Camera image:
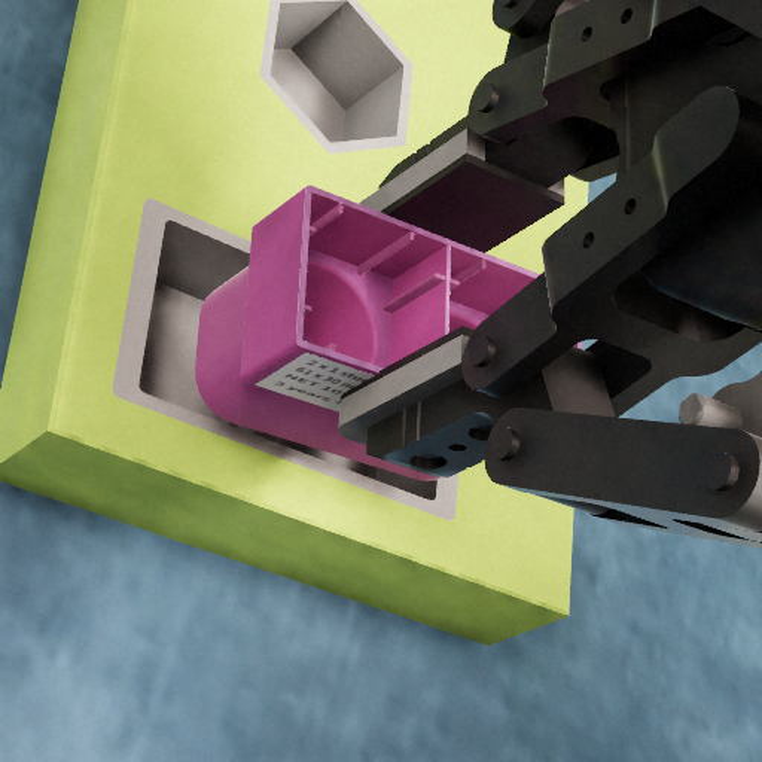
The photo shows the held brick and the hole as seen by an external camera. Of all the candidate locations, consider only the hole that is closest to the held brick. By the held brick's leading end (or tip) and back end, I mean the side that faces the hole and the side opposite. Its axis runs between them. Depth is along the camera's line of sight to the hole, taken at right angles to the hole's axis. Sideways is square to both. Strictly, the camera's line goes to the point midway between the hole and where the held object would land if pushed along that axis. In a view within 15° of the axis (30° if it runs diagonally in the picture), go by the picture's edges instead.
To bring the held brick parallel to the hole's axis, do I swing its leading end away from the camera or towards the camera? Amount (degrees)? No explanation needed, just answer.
0°
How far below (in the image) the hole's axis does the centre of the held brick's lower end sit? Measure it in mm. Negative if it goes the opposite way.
6
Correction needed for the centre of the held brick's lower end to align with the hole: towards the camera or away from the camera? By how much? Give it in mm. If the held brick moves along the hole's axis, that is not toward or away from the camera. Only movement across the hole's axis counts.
3 mm away
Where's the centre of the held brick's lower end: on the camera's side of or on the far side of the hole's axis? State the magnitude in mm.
3 mm to the camera's side
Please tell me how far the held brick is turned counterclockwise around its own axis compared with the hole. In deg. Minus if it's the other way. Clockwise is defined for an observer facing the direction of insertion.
4
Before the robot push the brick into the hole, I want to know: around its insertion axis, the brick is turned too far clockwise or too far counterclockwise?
Too far counterclockwise
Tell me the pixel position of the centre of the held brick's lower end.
(330,386)
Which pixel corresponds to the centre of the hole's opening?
(303,363)
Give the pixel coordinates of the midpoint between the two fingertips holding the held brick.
(405,326)
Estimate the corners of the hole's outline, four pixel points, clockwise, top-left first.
(166,218), (448,339), (435,502), (137,390)
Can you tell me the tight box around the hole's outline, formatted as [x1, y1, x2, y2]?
[137, 218, 448, 502]
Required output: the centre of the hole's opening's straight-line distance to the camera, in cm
37.8 cm
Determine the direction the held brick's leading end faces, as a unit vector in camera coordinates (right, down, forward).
[-0.57, 0.33, 0.75]
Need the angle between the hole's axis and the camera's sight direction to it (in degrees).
40
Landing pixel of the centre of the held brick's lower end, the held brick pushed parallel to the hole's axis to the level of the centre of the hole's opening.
(310,398)
